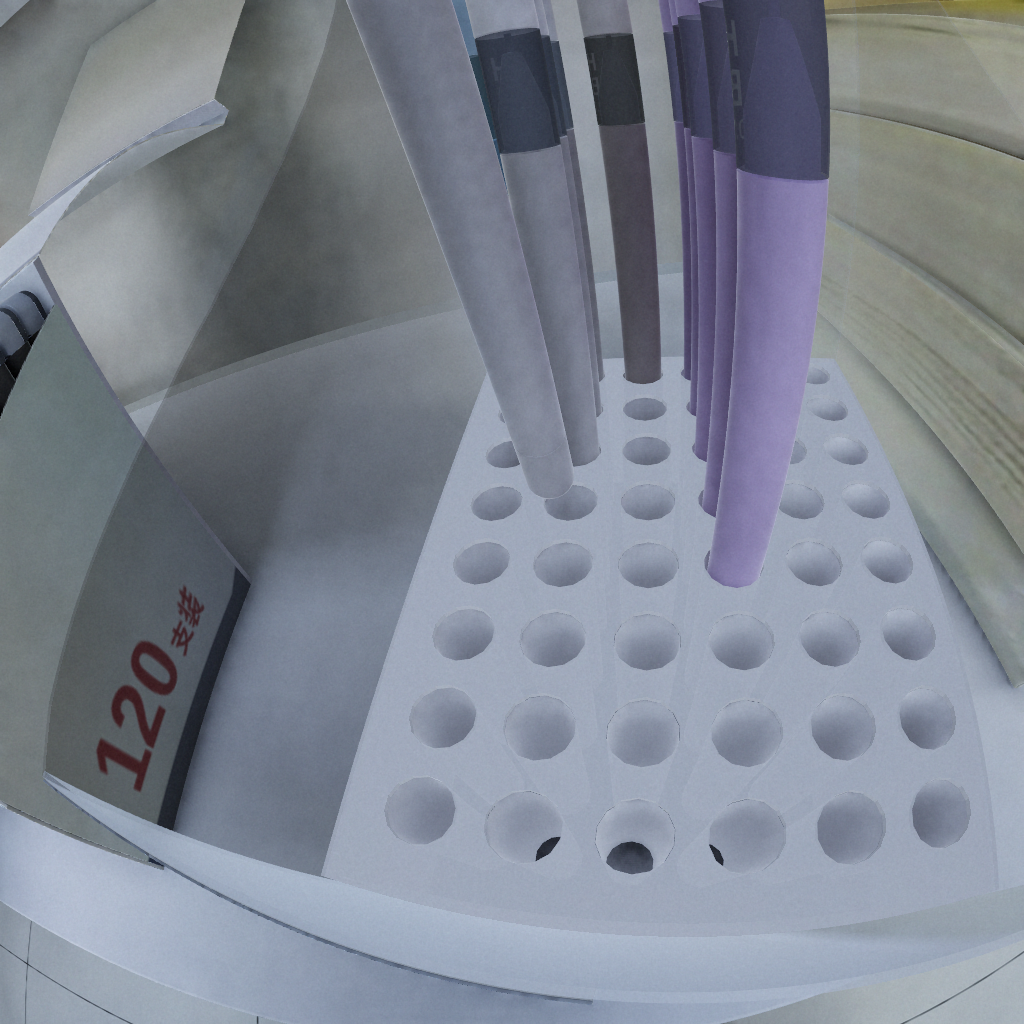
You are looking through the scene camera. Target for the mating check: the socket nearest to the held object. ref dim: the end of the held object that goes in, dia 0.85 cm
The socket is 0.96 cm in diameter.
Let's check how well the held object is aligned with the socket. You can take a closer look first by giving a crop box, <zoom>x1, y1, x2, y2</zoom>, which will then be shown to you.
<zoom>480, 340, 730, 590</zoom>
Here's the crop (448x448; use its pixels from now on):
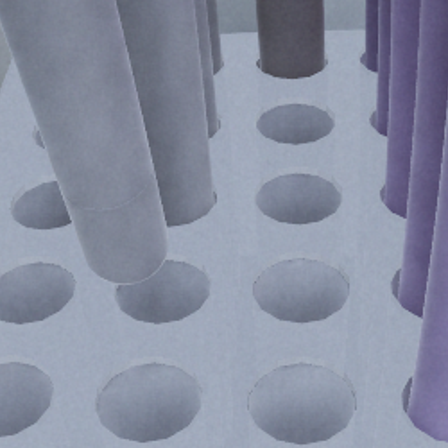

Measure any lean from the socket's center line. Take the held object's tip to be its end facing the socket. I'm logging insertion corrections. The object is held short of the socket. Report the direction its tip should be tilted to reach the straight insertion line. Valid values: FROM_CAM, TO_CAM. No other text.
TO_CAM

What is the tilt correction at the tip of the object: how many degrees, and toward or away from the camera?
12° toward the camera

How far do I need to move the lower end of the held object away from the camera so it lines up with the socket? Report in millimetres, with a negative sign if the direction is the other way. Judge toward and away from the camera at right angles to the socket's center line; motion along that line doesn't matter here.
-3.4

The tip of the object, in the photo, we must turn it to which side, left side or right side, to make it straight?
left

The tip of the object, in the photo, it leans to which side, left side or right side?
right

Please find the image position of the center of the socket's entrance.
[162, 287]

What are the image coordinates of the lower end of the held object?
[128, 253]

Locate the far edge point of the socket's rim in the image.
[156, 253]

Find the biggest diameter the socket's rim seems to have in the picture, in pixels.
97

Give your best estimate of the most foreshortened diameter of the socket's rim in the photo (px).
69

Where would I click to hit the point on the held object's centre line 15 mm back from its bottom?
[101, 158]

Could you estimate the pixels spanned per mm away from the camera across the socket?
7.2

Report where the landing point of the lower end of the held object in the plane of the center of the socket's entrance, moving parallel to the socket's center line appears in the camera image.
[131, 268]
